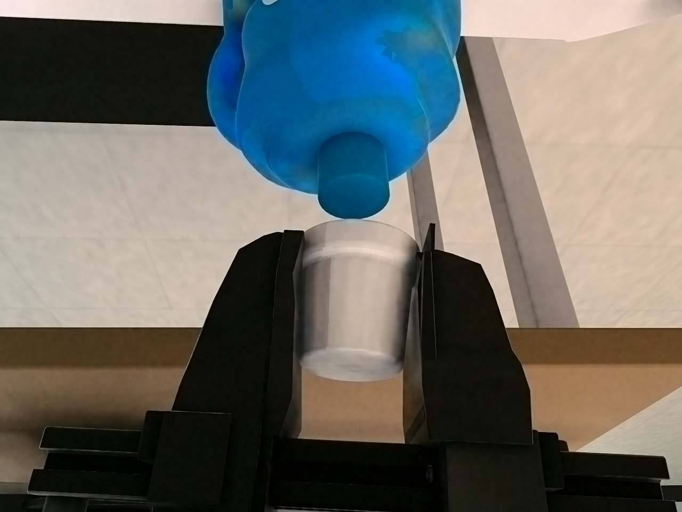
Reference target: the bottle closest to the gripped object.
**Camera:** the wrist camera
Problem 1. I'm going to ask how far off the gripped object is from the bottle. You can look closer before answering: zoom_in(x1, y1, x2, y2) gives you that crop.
zoom_in(210, 120, 540, 450)
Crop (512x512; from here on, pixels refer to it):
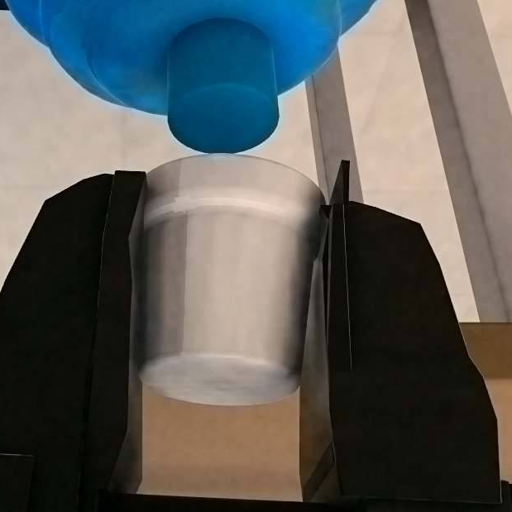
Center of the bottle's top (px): (223, 122)
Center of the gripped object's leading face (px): (228, 203)
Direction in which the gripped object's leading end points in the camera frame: [0.07, -0.88, 0.47]
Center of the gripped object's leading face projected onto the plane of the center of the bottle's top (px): (224, 122)
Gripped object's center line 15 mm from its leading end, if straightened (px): (235, 307)

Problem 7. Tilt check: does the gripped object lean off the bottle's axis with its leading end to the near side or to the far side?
Near side

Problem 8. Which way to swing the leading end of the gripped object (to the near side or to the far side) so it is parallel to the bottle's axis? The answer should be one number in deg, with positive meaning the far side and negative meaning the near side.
5

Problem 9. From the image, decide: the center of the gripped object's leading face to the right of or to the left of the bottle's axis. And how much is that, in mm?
Right, 0.1 mm

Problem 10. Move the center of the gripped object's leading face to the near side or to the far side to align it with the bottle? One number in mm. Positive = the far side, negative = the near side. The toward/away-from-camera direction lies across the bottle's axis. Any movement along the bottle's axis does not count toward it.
-0.1

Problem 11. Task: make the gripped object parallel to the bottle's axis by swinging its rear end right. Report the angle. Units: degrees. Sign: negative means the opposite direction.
6

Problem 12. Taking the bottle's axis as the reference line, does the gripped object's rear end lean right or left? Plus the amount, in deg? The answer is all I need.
Left, 6°
